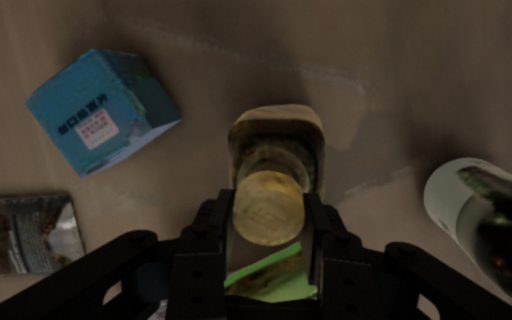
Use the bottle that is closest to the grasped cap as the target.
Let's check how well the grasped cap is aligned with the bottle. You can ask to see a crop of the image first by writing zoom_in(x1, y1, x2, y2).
zoom_in(200, 140, 330, 270)
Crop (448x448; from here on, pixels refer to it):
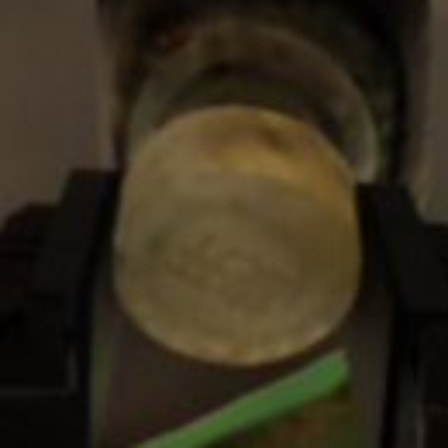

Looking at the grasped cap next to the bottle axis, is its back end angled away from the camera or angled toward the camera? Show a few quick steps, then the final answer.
If it were straight, the grasped cap would be seen about 19° from end-on
It's seen about 34° from end-on
Its back end leans 34 - 19 = 15° away from the camera, so its leading end points toward the camera
Final answer: Away

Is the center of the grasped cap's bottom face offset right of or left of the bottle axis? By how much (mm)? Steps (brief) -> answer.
Leading end at [237, 202], bottle at [239, 183]
Gap along the axis ≈ 6.6 mm
Pushed straight on, it lands at [241, 186]
Its miss has a component of 2.6 px right
Scale that way ≈ 7.53 px/mm
Offset = 2.6 / 7.53 = 0.3 mm
Final answer: 0.3 mm right

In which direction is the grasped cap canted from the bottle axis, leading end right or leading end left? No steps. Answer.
Left

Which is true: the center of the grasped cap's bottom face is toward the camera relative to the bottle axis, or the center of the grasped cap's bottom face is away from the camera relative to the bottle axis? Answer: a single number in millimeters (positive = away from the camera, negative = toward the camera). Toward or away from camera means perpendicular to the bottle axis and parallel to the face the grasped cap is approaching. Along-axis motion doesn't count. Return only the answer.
0.3

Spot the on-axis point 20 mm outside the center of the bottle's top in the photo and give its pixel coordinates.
[226, 236]

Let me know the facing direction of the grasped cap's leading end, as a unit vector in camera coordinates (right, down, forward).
[0.01, -0.47, 0.88]
